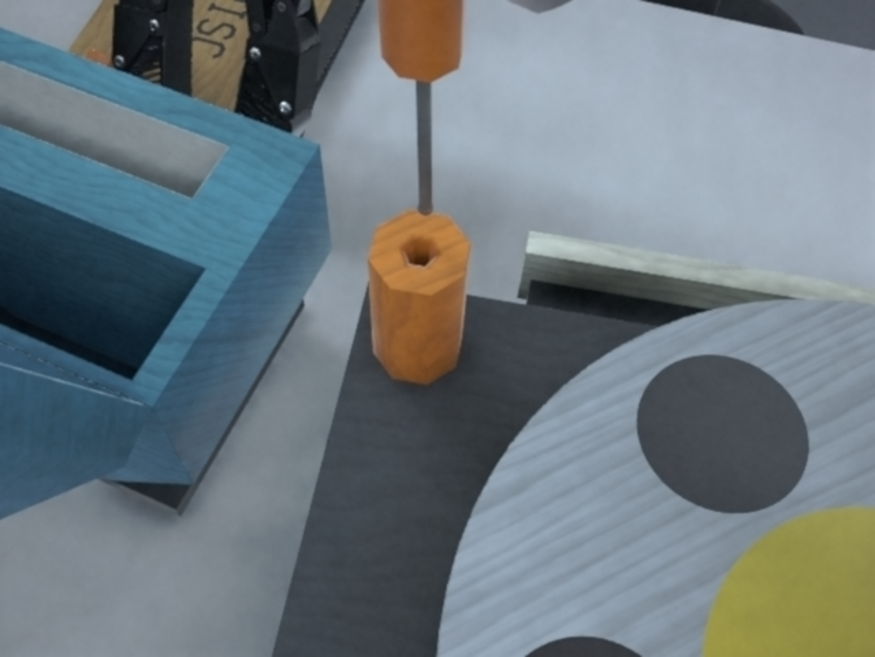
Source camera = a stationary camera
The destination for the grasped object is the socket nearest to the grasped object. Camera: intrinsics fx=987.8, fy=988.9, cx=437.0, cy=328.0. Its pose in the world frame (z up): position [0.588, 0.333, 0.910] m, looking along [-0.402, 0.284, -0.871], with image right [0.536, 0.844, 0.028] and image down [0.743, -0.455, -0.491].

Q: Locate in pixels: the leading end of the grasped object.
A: (425, 212)

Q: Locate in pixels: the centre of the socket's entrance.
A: (419, 250)

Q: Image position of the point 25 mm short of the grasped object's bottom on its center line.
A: (424, 138)

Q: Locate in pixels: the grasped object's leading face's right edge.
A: (433, 212)

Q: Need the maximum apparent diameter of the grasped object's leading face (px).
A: 16

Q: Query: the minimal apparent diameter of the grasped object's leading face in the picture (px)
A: 13

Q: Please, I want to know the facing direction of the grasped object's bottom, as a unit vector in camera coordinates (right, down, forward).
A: [0.00, 0.48, 0.88]

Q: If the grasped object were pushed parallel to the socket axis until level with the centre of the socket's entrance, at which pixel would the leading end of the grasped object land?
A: (425, 229)

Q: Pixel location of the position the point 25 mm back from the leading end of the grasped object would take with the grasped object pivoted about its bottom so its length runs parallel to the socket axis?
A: (427, 137)

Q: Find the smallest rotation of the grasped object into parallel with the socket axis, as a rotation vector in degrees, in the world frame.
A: [-2, 0, 0]

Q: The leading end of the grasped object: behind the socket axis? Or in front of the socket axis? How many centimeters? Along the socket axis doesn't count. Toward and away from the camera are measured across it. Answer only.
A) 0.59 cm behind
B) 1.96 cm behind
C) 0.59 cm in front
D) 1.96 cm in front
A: A

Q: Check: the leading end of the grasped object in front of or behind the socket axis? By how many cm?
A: 0.59 cm behind

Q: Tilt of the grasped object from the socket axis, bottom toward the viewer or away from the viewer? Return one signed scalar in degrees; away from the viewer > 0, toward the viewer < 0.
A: 1

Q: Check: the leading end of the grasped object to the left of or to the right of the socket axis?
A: Right

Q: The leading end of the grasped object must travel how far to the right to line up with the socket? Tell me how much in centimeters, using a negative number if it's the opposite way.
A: -0.11

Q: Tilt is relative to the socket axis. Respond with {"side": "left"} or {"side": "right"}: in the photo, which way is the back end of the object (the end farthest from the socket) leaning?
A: {"side": "left"}

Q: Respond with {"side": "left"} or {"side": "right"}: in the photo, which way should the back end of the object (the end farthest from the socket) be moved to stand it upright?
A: {"side": "right"}

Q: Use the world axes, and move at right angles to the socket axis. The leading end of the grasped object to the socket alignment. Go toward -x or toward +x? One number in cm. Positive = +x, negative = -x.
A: 0.43

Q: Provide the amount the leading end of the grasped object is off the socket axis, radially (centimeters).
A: 0.60
